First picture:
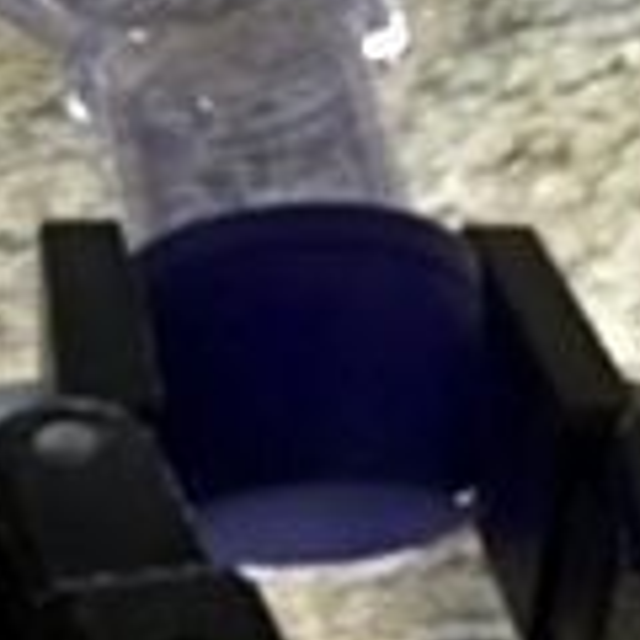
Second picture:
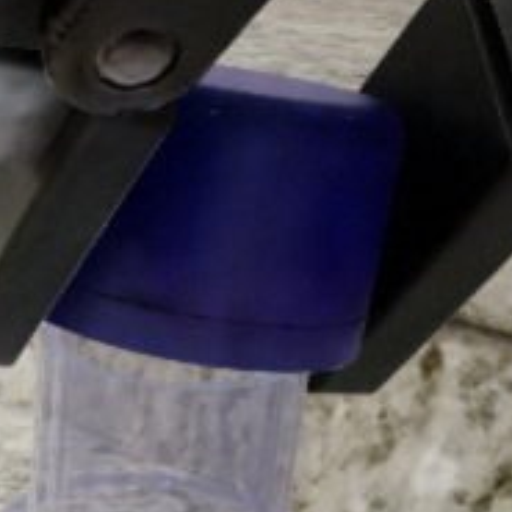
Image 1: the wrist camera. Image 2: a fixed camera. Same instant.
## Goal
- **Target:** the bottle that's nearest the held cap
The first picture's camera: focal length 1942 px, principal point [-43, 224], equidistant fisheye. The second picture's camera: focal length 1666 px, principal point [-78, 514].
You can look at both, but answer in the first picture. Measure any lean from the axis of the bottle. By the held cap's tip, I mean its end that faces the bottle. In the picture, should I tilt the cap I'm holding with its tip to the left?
Yes
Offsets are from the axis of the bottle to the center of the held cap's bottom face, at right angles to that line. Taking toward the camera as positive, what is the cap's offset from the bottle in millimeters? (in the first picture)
2.5 mm
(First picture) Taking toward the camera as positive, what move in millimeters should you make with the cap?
-2.5 mm
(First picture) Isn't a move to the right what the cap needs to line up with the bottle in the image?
No
